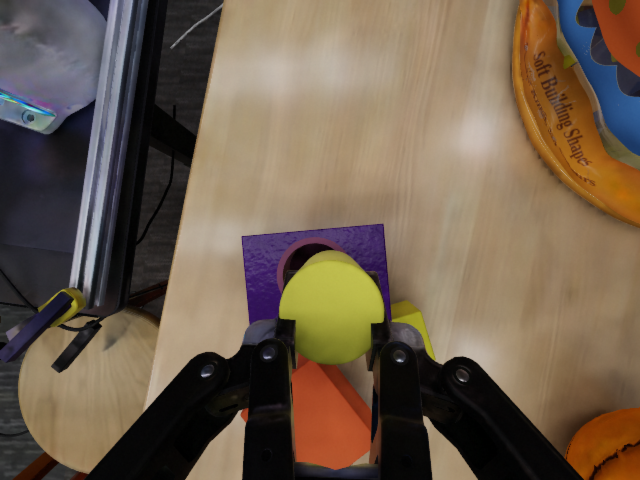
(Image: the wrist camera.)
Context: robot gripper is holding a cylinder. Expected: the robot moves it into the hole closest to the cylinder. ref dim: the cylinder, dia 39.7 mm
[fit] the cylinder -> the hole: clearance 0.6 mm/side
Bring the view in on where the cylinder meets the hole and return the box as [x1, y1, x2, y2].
[240, 250, 390, 400]
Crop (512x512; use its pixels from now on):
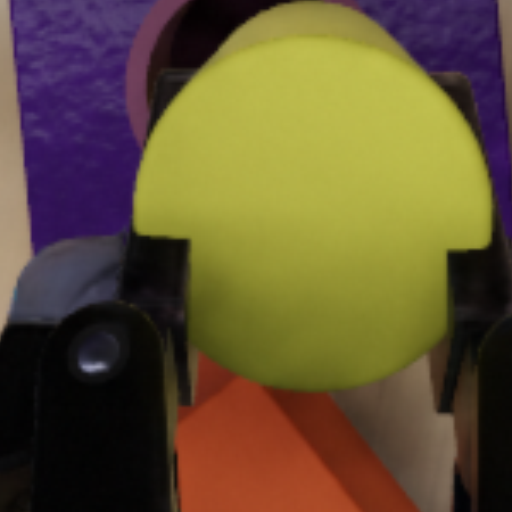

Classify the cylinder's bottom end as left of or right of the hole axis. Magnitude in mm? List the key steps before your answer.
Leading end at (310, 108), hole at (256, 87)
Gap along the axis ≈ 0.5 mm
Pushed straight in, it lands at (310, 107)
Its miss has a component of 54.5 px right
Scale that way ≈ 5.4 px/mm
Offset = 54.5 / 5.4 = 10.1 mm
Final answer: right, 10.1 mm

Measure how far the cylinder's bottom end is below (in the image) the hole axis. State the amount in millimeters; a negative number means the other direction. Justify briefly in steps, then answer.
Leading end at (310, 108), hole at (256, 87)
Gap along the axis ≈ 0.5 mm
Pushed straight in, it lands at (310, 107)
Its miss has a component of 19.7 px down in the image
Scale that way ≈ 5.39 px/mm
Offset = 19.7 / 5.39 = 3.7 mm
Final answer: 3.7

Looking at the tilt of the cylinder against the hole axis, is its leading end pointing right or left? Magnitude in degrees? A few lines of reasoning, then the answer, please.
Leading end at (310, 108)
50 mm back along its center line: (312, 165)
If it were straight, that would be at (317, 166)
The difference has a component of 4.9 px left
At about 7.42 px/mm, that's 4.9 / 7.42 = 0.7 mm
Its rear end leans asin(0.7 / 50) = 1° that way, so its leading end points right
Final answer: right, 1°

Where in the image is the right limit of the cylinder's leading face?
(419, 108)

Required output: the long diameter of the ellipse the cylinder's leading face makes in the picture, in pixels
216 px

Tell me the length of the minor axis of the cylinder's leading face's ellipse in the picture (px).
212 px

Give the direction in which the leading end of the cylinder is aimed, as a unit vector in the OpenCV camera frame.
[0.03, -0.01, 1.00]

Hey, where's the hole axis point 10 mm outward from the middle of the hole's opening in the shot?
(254, 95)

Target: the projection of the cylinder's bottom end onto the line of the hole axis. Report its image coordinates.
(256, 88)
